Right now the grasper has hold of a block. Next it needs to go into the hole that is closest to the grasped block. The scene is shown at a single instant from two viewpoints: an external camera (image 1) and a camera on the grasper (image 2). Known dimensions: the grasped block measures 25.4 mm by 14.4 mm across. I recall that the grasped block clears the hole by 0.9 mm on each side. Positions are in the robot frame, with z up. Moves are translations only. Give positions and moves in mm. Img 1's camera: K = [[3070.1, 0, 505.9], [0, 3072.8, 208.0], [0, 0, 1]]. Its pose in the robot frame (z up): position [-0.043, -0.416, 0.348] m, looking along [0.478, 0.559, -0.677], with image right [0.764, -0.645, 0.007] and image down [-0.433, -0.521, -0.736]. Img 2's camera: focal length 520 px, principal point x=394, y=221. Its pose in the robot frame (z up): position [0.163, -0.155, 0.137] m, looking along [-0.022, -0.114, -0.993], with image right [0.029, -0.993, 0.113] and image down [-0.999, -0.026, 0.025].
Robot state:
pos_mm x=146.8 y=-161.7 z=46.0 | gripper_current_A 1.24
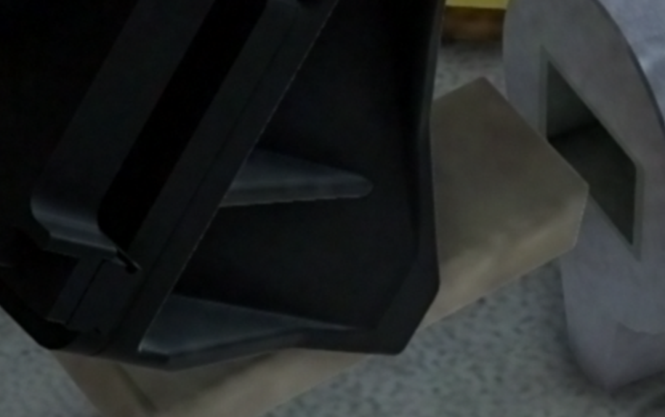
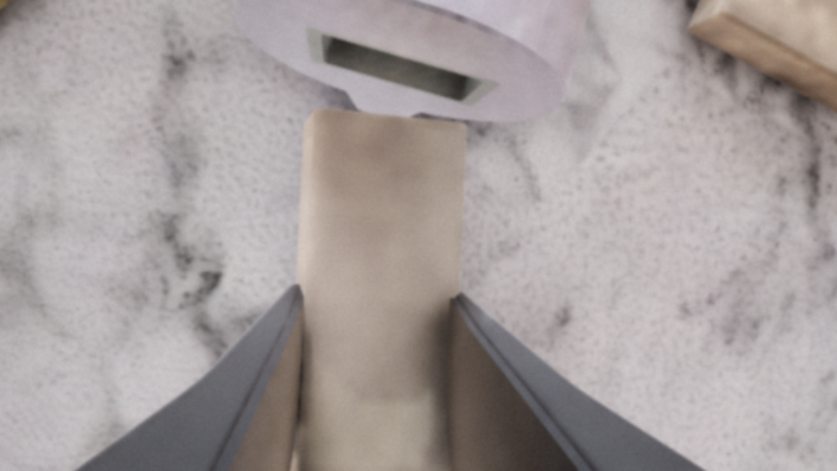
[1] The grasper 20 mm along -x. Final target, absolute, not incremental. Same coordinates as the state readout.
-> x=126.8 y=-161.7 z=46.0
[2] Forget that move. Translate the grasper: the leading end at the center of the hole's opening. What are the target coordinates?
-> x=156.1 y=-164.3 z=44.0
